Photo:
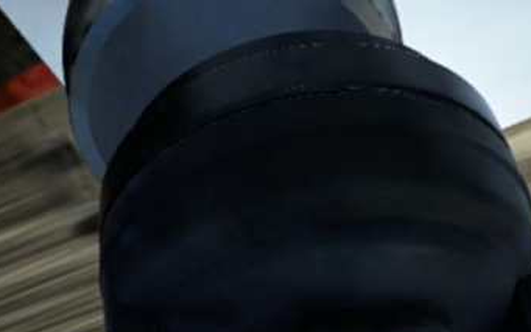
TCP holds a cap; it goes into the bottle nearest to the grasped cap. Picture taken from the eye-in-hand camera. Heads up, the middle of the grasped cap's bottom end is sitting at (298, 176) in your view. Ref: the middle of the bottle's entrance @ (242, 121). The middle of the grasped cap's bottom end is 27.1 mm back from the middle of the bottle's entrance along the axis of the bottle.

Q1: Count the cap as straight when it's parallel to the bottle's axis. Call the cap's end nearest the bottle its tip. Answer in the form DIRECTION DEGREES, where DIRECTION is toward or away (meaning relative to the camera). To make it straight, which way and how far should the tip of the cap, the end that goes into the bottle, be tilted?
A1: away 10.2

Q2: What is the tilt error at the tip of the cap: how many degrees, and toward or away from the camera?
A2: 10.2° toward the camera

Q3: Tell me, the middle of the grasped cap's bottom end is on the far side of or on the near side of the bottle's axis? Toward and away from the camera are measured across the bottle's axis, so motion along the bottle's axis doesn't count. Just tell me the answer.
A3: Near side

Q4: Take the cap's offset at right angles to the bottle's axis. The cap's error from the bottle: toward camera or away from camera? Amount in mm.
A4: Toward camera, 3.0 mm.
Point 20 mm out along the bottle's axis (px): (249, 174)
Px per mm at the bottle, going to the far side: 3.6
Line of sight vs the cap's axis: 49.5°
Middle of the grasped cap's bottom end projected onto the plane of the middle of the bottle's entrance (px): (284, 103)
